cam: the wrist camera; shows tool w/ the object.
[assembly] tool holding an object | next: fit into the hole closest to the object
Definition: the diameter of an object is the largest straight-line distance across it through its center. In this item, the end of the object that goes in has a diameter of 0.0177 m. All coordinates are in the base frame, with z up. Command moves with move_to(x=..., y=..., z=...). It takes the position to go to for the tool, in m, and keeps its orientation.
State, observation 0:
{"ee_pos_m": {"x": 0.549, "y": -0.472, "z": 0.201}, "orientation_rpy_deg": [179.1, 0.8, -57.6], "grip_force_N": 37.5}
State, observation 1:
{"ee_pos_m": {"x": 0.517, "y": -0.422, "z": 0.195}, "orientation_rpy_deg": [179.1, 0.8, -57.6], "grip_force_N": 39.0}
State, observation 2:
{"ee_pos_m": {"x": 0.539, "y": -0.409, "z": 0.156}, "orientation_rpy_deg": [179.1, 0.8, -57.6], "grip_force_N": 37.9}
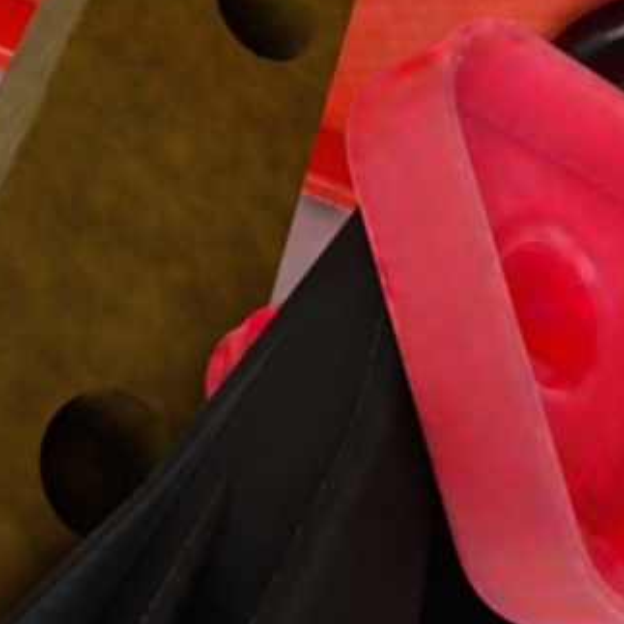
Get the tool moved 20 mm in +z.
move_to(x=0.539, y=-0.409, z=0.176)
